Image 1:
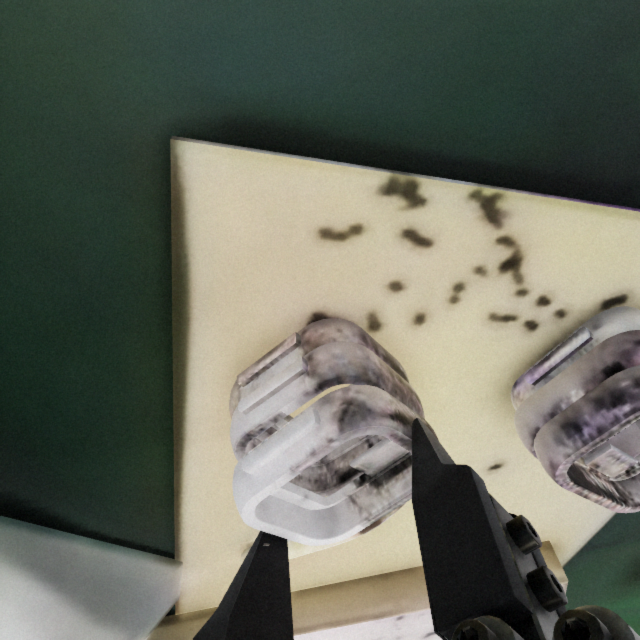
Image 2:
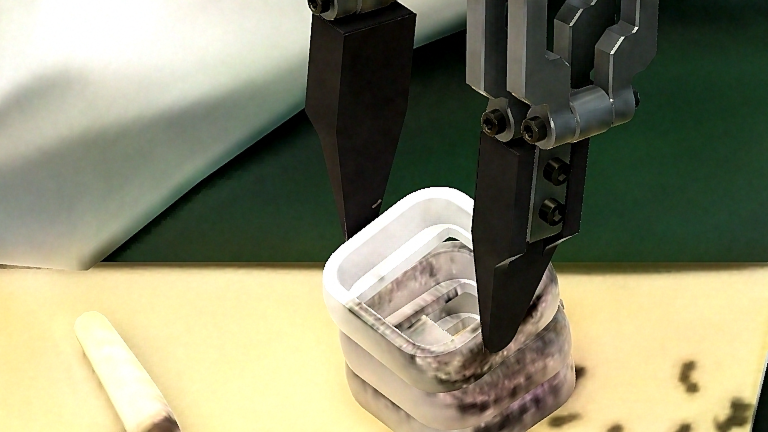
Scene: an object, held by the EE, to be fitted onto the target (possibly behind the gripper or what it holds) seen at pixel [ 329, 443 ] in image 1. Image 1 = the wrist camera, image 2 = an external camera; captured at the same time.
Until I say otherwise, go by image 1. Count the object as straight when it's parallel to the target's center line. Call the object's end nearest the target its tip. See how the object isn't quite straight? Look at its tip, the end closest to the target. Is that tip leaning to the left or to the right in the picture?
Left
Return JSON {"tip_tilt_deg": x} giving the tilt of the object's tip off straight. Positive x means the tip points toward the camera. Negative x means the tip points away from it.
{"tip_tilt_deg": 3.2}
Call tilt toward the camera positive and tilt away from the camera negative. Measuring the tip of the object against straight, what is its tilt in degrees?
+3.2°
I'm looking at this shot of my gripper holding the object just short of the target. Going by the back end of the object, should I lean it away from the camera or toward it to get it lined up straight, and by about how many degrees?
Toward the camera, 3.2°
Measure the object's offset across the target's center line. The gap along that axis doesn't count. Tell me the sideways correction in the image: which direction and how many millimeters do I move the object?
Left, 0.9 mm
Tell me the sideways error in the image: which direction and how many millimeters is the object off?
Right, 0.9 mm
